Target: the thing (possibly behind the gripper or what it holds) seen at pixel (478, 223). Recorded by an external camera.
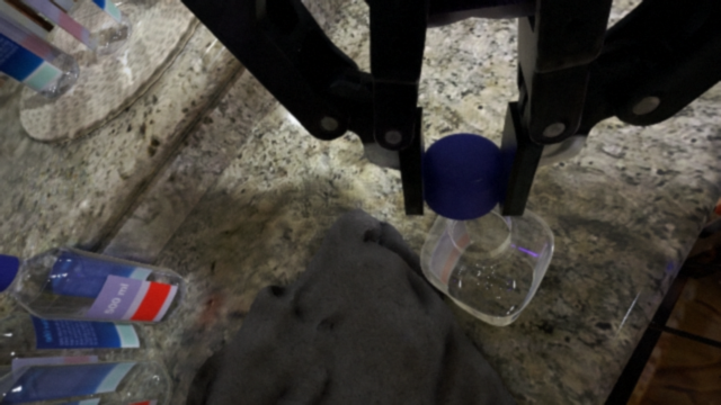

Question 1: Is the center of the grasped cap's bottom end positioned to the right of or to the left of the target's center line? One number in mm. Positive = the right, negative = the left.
-4
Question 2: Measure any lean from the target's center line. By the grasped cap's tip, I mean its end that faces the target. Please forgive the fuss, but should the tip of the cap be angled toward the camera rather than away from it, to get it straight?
No
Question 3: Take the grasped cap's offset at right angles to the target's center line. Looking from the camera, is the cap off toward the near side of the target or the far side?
Far side
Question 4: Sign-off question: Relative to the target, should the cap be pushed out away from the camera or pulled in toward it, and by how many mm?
In toward the camera, 13 mm
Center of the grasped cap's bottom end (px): (460, 189)
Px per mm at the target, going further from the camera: 2.3
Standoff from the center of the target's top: 9 mm
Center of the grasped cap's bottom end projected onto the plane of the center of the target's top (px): (462, 197)
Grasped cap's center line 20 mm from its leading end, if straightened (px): (455, 168)
